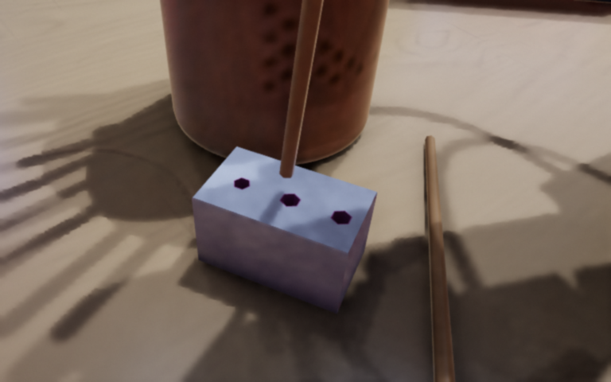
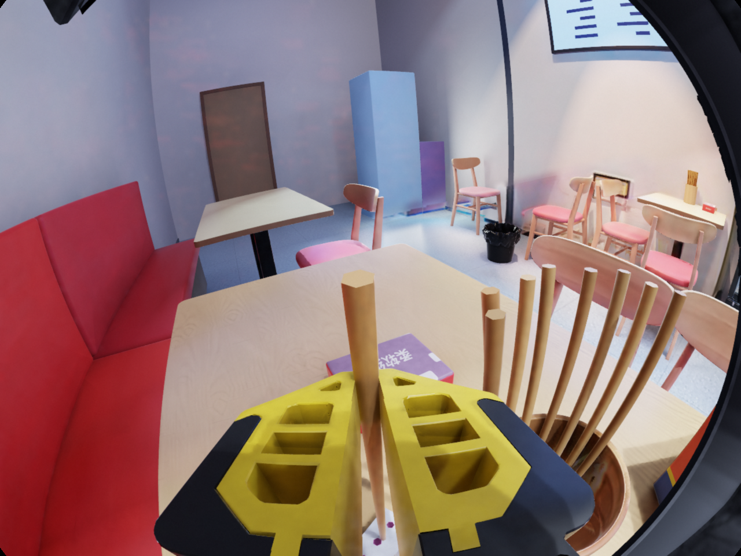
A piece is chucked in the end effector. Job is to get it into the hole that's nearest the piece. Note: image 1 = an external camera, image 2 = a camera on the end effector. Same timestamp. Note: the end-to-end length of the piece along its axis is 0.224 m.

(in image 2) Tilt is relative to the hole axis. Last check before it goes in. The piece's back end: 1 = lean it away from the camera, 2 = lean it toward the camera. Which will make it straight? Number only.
1

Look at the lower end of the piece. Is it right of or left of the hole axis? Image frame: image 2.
right

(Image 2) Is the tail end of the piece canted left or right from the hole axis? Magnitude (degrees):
right, 1°
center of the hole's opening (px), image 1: (290, 200)
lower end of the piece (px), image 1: (286, 174)
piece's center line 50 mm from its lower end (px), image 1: (308, 30)
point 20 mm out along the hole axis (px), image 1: (293, 153)
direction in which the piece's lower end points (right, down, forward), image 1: [-0.14, 0.76, 0.64]
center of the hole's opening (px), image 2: (377, 541)
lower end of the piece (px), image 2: (383, 538)
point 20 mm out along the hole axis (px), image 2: (375, 534)
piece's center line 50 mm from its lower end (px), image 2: (381, 521)
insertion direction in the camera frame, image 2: [0.08, 0.90, 0.43]
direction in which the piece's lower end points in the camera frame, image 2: [0.05, 0.86, 0.50]
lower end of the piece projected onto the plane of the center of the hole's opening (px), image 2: (383, 540)
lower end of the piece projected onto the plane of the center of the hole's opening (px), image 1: (285, 190)
